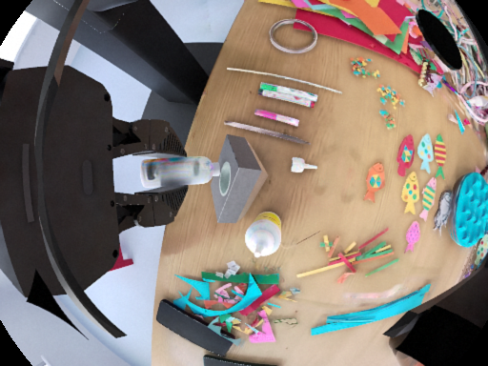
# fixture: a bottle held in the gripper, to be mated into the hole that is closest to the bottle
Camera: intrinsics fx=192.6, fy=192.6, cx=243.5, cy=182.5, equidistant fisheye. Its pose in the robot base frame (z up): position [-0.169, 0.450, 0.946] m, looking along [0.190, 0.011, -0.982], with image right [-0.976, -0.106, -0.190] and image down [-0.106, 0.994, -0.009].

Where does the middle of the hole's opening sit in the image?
(224, 178)
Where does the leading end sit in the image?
(218, 169)
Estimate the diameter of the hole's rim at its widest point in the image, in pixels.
29 px
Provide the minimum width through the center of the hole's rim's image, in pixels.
9 px
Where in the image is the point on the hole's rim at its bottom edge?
(223, 193)
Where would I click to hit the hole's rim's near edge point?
(229, 179)
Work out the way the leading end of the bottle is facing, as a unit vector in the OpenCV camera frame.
[0.94, -0.07, 0.34]
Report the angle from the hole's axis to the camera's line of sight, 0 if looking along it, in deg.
72°
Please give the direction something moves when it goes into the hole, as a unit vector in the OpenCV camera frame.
[0.91, 0.09, 0.40]
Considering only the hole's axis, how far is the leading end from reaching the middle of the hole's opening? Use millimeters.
5.5 mm
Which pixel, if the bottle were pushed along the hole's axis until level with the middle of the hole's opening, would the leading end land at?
(223, 169)
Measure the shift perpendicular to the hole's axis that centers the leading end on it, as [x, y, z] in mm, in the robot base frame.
[-5.5, 10.2, 8.0]
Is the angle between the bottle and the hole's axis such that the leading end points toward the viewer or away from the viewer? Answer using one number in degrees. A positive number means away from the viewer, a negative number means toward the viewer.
-3
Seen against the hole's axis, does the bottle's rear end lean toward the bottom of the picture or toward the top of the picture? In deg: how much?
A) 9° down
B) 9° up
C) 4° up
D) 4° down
A
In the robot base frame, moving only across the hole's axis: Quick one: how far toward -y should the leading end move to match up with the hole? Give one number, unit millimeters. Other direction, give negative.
-10.2
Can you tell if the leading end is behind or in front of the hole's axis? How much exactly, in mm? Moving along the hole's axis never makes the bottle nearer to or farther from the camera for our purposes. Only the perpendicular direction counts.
Can't tell exactly from this view: probably between 7.0 mm behind and 23.0 mm behind. A closer look or another angle would help.
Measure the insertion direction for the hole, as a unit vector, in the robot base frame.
[-0.82, 0.00, -0.57]
